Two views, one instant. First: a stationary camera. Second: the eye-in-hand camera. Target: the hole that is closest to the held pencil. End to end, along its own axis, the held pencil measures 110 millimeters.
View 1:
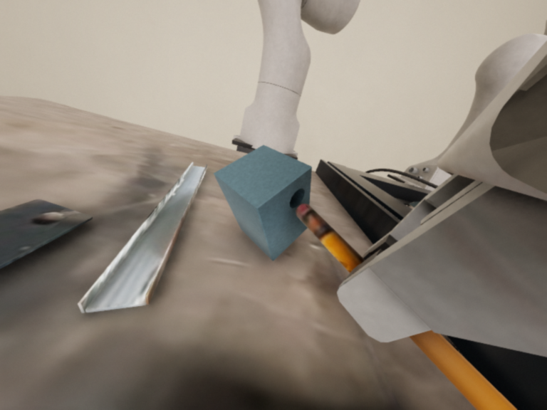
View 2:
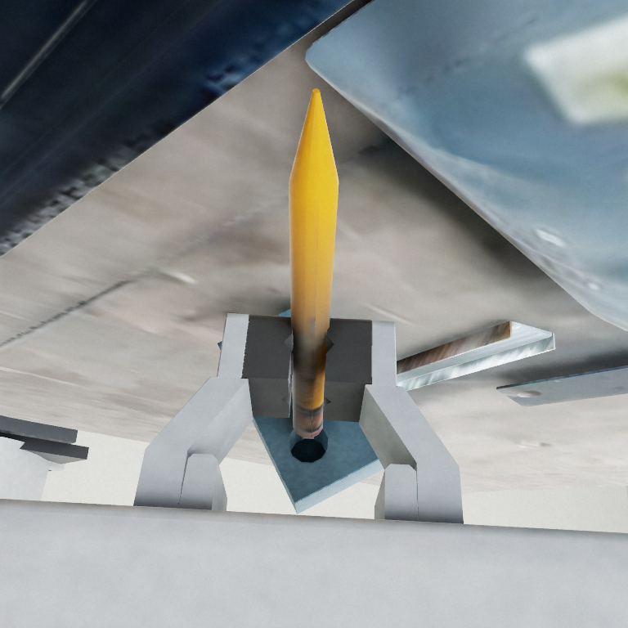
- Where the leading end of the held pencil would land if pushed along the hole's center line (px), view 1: [295, 204]
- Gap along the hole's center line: 3 mm
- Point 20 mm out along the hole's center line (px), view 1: [332, 220]
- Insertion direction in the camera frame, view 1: [-0.68, -0.49, 0.55]
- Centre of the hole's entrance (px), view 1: [297, 198]
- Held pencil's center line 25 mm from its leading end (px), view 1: [338, 246]
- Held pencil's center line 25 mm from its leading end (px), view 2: [308, 383]
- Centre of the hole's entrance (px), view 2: [308, 442]
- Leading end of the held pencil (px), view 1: [300, 207]
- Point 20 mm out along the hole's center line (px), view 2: [307, 427]
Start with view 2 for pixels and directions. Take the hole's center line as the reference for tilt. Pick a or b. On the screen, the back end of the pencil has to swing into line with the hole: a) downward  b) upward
a
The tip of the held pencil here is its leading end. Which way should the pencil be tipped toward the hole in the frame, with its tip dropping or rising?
rising
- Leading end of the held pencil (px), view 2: [307, 427]
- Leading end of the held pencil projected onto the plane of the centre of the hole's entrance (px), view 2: [307, 429]
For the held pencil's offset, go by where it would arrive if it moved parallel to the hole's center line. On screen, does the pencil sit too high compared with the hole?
Yes
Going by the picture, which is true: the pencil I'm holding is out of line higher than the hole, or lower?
higher
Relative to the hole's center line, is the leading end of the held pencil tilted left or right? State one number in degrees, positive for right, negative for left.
-1
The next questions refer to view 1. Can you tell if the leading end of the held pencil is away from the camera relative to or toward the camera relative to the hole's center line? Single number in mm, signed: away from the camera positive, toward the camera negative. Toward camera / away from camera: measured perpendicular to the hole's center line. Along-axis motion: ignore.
2
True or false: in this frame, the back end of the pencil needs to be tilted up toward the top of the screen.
True
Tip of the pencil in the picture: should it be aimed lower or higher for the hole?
lower
